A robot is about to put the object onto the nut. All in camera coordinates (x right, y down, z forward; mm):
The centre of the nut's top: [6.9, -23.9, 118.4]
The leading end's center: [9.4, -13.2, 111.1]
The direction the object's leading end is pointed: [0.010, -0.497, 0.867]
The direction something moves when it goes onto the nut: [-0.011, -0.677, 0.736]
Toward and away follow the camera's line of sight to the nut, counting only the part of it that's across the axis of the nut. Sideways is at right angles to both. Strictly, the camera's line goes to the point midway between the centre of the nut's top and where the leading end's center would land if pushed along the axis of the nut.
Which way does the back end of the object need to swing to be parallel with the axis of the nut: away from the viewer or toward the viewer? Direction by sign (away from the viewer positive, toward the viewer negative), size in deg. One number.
+13
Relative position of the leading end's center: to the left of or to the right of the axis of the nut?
right
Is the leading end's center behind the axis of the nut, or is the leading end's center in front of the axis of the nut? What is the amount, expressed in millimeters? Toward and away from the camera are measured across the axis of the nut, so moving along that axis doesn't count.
behind, 3 mm
